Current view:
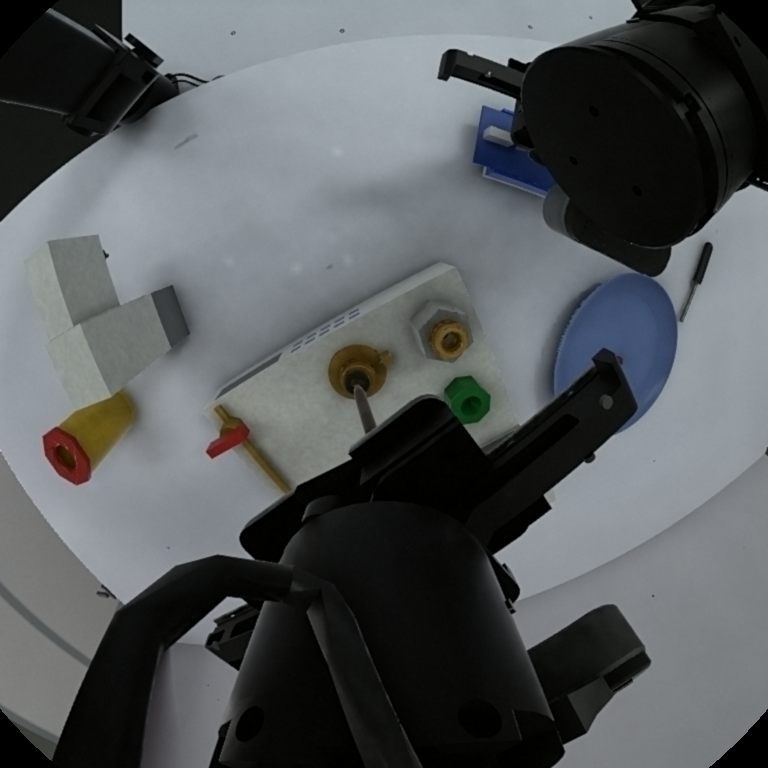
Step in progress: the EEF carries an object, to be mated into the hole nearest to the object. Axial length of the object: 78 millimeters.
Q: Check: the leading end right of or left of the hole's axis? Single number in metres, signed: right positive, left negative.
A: 0.0000
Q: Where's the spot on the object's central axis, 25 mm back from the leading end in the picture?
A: (362,404)
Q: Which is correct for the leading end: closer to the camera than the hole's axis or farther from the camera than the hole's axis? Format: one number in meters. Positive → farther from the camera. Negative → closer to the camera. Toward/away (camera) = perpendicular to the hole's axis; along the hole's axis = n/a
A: 0.0005
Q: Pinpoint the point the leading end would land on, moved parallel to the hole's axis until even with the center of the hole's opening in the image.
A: (357,385)
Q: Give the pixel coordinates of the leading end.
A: (357,386)
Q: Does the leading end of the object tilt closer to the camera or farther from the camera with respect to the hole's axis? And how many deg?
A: 2 degrees closer
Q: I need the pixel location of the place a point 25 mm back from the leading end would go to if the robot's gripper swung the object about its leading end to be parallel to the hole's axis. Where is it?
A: (358,403)
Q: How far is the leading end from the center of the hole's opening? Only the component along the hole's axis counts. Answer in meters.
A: 0.0024 m
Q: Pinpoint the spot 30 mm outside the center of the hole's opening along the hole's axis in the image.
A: (358,404)
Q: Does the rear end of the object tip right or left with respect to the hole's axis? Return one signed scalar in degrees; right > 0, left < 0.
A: 6
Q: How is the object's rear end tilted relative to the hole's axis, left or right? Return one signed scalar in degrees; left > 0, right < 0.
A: -6
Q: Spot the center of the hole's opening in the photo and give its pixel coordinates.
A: (357,384)
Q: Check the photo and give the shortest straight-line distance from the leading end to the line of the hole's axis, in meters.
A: 0.0005
